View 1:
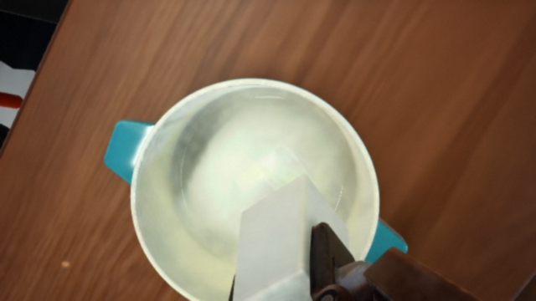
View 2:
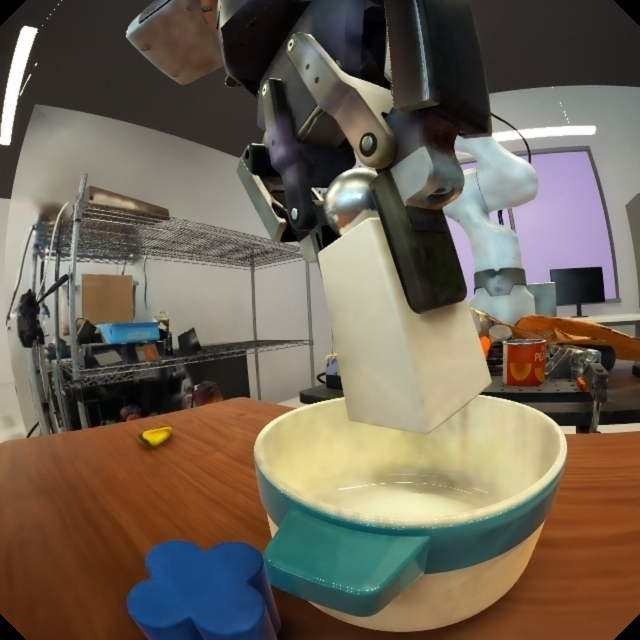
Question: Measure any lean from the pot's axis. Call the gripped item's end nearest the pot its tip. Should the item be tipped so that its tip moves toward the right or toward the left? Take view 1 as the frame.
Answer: Its tip should move toward the right.

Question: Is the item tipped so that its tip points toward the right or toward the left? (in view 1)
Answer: Its tip points toward the left.

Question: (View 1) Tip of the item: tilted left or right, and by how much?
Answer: Left by 3°

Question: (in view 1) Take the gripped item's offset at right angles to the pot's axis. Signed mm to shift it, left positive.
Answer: 21.7 mm

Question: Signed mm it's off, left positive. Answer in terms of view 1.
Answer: -21.7 mm

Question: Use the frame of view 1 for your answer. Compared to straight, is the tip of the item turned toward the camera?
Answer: Yes
